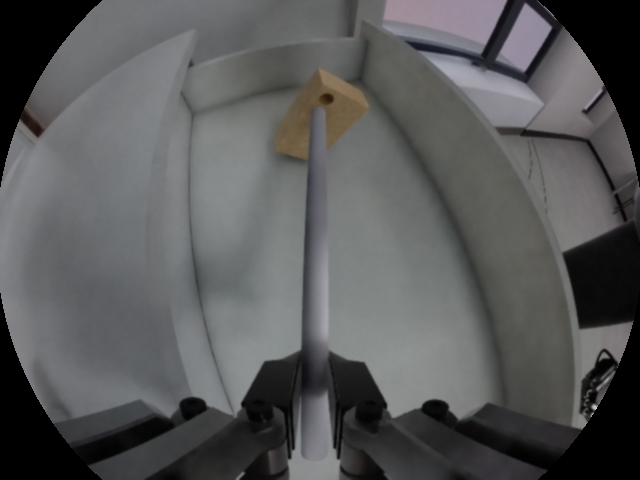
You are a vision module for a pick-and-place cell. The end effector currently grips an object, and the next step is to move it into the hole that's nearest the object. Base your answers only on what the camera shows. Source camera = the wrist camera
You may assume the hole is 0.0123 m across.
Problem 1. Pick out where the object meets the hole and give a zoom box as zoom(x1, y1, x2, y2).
zoom(250, 70, 350, 170)
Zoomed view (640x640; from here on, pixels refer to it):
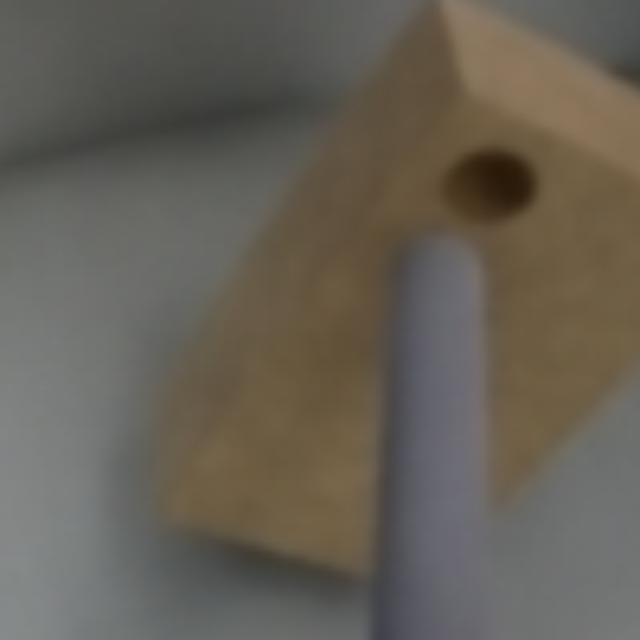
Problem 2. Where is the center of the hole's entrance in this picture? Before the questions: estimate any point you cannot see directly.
(489, 187)
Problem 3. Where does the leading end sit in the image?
(436, 264)
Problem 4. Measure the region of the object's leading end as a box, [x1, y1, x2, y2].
[393, 228, 480, 299]
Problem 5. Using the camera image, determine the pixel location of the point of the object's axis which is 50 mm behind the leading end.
(431, 514)
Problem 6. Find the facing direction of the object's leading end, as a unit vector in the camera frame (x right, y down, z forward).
[0.00, -0.90, 0.44]
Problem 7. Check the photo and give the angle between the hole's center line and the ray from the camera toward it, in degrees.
36 degrees
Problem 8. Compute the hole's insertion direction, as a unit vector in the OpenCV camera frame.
[-0.12, -0.94, 0.32]
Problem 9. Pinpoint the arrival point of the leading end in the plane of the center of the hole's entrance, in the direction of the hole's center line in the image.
(426, 214)
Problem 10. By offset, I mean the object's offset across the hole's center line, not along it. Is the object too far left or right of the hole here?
left
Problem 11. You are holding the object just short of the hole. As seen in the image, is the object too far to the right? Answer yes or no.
No
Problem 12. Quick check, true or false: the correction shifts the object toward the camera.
True
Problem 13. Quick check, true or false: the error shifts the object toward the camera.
False
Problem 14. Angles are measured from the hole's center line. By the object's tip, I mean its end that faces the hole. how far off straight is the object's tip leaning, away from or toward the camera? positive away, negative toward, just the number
+9°
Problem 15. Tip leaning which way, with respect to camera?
Away from the camera.
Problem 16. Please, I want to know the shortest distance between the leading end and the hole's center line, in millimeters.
9.0 mm
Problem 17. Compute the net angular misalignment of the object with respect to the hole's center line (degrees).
11 degrees
